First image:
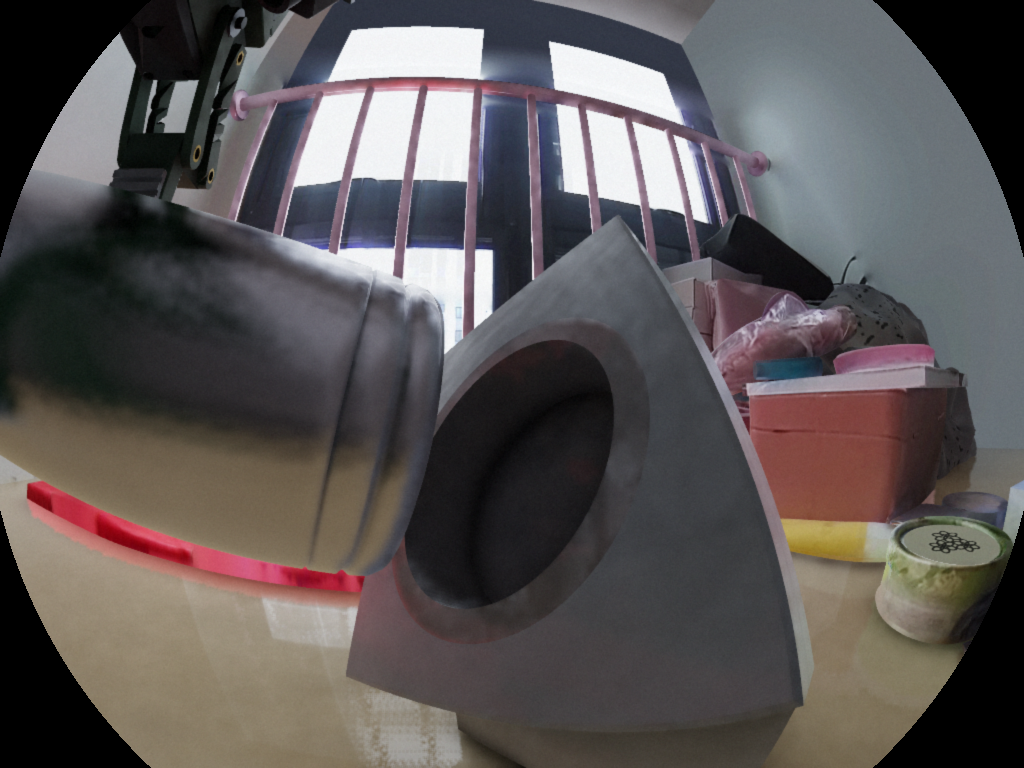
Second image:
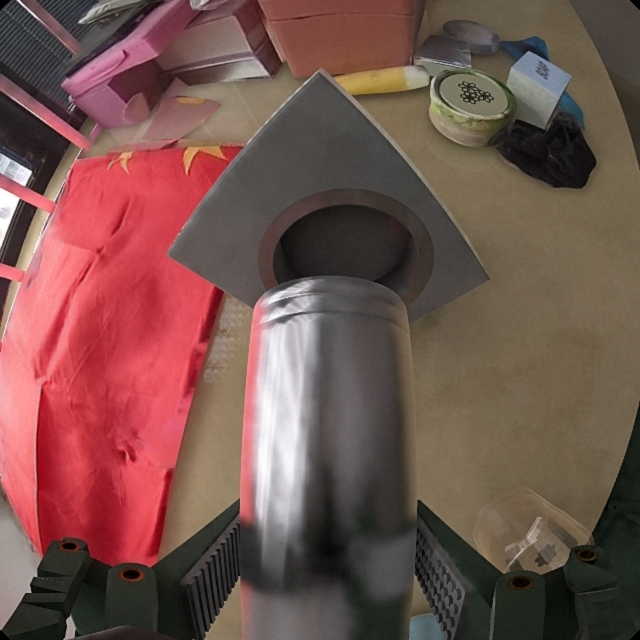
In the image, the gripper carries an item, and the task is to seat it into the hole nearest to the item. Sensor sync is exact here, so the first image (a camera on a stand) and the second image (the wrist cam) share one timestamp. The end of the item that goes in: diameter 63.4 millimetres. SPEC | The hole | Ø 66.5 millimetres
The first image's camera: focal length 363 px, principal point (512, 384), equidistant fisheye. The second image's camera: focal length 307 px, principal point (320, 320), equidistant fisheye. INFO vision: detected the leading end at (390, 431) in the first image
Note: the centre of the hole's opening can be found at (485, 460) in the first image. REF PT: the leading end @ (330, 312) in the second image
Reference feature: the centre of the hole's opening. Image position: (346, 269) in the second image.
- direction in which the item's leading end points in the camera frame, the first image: [0.82, 0.27, 0.50]
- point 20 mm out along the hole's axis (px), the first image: (413, 417)
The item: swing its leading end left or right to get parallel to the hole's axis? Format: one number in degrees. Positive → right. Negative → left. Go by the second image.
-1
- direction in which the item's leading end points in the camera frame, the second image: [0.02, -0.92, 0.40]
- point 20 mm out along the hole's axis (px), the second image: (348, 301)
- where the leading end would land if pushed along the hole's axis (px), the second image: (330, 279)
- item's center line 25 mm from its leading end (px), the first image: (280, 402)
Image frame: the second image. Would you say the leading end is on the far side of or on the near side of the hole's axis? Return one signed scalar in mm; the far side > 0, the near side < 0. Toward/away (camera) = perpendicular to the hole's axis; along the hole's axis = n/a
+5.6
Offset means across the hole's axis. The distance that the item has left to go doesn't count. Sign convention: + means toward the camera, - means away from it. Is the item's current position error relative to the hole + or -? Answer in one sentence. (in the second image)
The error is -.
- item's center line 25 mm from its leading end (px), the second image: (330, 370)
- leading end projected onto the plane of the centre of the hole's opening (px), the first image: (460, 471)
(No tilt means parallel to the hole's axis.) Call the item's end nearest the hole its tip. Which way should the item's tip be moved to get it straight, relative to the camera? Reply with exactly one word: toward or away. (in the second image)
away
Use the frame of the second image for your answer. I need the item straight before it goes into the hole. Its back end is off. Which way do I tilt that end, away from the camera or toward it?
Toward the camera.
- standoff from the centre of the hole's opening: 20.2 mm
